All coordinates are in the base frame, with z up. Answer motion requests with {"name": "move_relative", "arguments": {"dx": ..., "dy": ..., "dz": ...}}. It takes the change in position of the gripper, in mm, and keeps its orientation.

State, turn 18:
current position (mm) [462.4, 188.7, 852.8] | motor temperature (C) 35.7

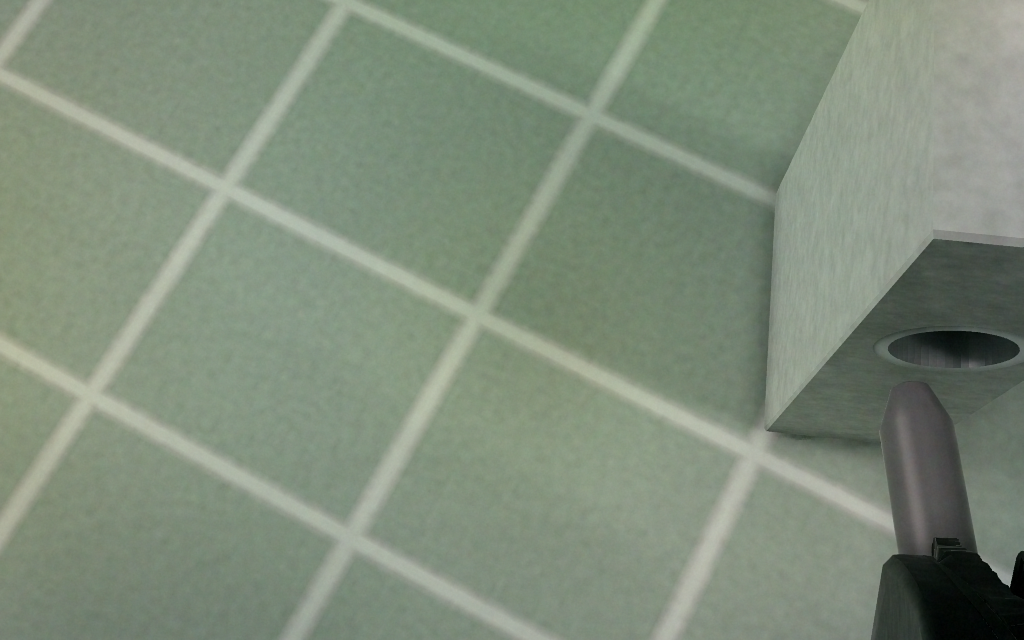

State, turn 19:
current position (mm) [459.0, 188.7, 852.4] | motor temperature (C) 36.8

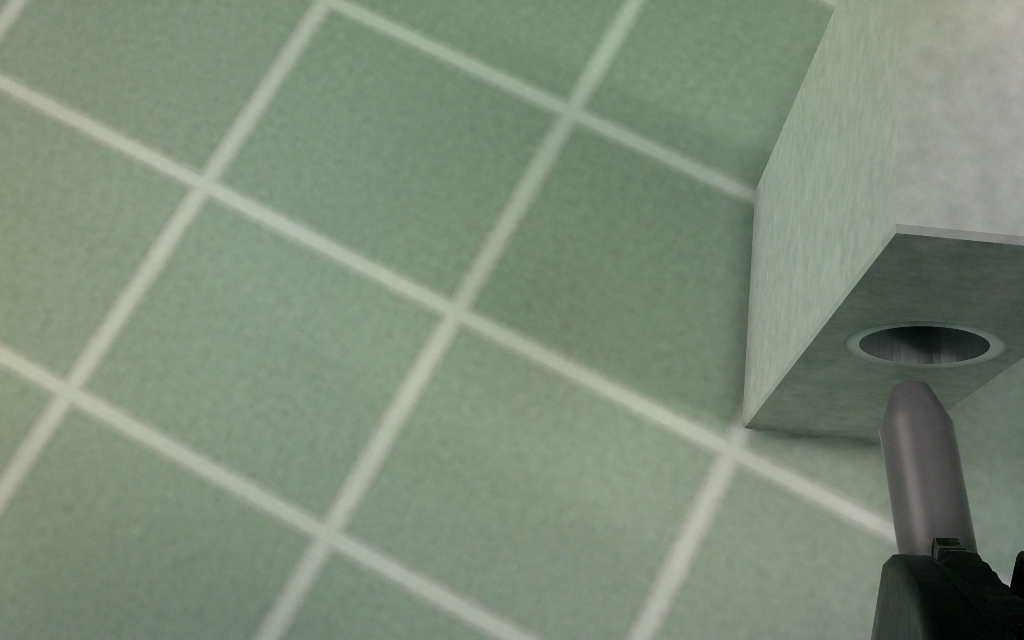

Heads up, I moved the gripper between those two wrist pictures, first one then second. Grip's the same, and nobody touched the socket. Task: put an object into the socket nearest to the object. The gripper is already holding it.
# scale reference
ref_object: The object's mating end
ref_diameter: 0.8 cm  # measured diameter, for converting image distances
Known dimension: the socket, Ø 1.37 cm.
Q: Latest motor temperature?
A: 36.8 C

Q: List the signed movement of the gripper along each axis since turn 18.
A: [-3.4, 0.0, -0.4]

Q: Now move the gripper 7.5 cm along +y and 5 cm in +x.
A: {"name": "move_relative", "arguments": {"dx": 50.0, "dy": 75.0, "dz": 0.0}}
